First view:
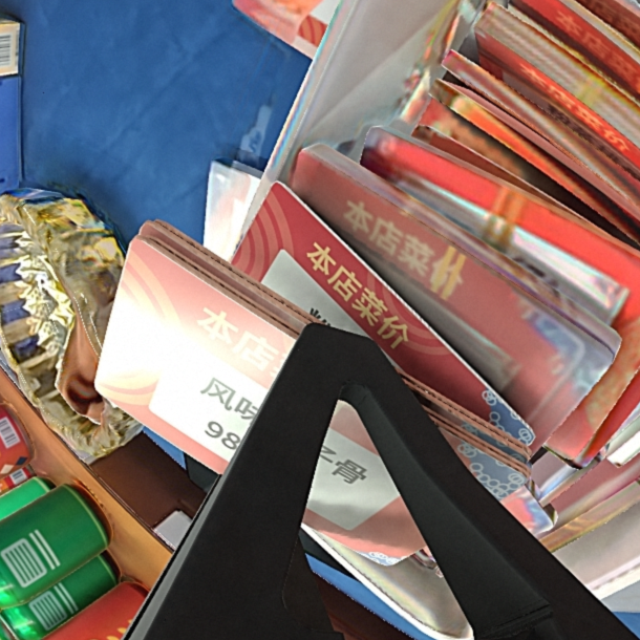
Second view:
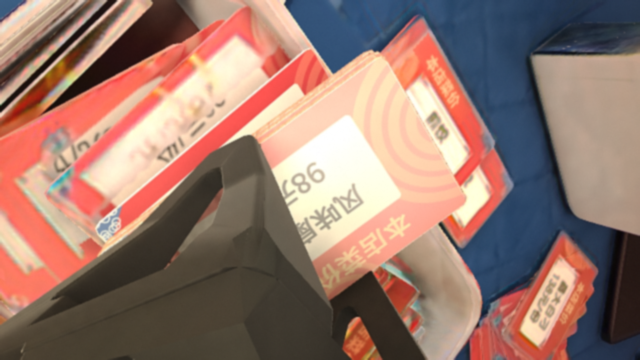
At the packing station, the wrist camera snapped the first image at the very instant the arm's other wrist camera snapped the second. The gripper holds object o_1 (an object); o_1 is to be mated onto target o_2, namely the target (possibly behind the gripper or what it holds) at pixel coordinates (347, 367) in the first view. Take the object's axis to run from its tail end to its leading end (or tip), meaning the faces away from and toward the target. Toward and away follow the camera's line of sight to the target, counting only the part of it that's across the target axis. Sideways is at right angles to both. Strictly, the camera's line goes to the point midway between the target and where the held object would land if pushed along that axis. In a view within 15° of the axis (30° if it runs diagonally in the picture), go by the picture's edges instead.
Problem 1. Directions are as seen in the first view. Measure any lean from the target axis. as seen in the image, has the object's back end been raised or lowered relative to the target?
it's been lowered.
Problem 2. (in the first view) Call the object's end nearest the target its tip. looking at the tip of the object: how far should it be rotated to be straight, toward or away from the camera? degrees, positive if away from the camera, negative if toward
-2.7°
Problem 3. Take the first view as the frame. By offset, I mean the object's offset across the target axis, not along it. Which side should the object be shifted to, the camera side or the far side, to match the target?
The far side, 1.2 mm.
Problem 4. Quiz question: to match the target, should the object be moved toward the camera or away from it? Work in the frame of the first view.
Away from it
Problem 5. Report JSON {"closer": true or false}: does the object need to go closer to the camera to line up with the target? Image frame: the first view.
{"closer": false}
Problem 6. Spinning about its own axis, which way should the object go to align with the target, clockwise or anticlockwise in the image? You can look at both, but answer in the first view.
It should go clockwise.
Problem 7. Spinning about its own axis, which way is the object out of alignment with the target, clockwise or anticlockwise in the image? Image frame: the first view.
It's out anticlockwise.
